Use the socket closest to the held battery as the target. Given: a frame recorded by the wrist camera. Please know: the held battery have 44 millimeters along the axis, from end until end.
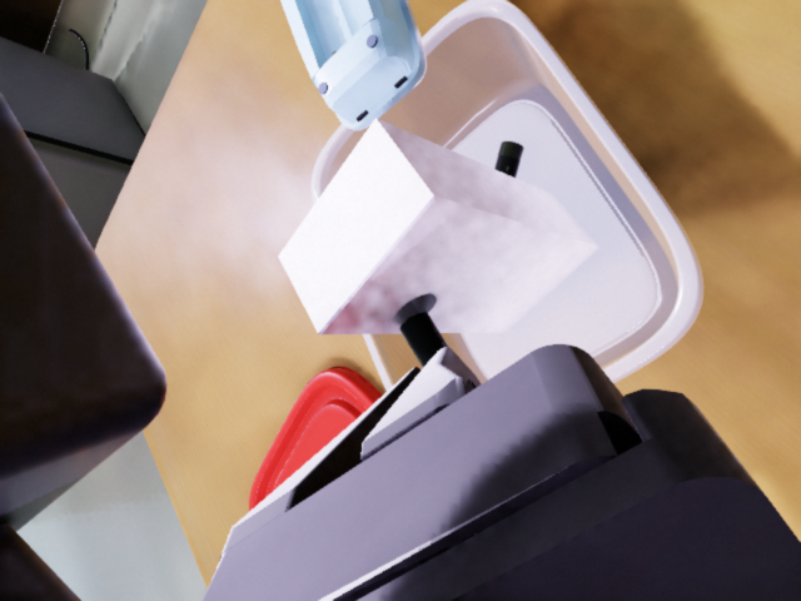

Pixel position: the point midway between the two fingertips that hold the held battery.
(442, 373)
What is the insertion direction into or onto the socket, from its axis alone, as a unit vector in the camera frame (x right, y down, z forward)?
[-0.48, -0.76, 0.45]
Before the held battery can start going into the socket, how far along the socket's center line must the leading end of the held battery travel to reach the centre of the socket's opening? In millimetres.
1.1 mm
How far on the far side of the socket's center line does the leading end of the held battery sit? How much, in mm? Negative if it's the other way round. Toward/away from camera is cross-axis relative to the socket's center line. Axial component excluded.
0.4
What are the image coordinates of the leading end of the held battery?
(411, 317)
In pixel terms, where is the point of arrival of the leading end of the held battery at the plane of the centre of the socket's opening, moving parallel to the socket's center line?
(409, 314)
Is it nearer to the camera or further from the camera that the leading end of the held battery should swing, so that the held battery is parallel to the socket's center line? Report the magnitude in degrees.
further, 8 deg
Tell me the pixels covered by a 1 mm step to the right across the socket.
3.2
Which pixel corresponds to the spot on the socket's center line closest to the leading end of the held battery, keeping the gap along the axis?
(417, 312)
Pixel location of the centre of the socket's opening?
(415, 309)
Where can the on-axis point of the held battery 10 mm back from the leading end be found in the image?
(427, 343)
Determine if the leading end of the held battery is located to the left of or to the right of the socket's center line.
left
